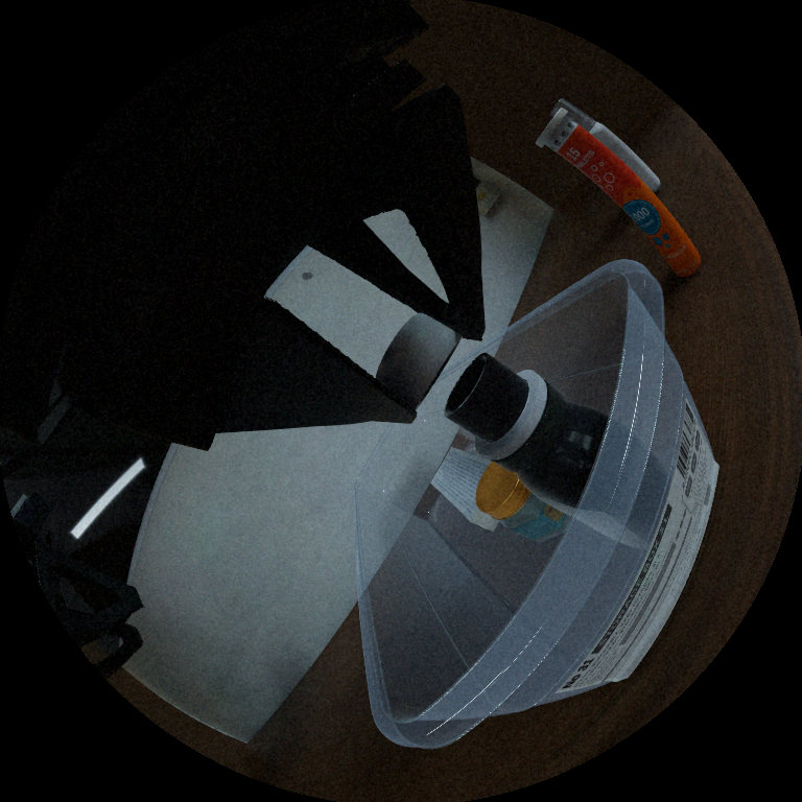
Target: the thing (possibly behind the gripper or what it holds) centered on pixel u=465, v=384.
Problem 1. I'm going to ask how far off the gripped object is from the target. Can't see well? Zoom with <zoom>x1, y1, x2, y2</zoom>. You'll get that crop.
<zoom>380, 310, 530, 460</zoom>
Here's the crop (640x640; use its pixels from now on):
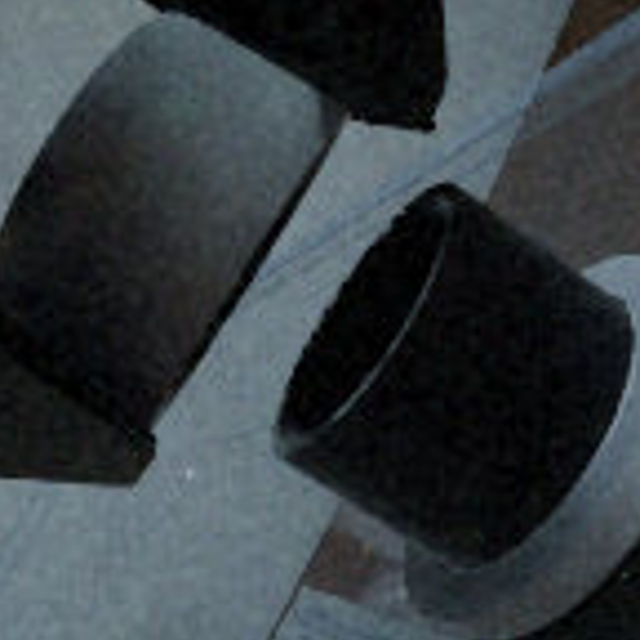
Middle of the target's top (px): (363, 318)
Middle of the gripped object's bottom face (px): (250, 273)
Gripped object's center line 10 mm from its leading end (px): (143, 206)
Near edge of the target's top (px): (404, 343)
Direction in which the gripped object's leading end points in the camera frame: [0.84, 0.54, -0.10]
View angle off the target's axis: 75.2°
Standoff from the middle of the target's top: 6 mm
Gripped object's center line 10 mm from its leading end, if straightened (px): (143, 205)
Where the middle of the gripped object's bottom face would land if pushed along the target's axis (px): (310, 312)
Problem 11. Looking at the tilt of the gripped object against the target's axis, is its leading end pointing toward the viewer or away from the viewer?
Toward
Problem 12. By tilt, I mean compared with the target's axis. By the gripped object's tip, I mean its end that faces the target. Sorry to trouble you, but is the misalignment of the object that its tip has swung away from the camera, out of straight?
No
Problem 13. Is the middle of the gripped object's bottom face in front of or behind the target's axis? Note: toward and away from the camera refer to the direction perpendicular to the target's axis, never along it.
Behind
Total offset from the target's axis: 15 mm
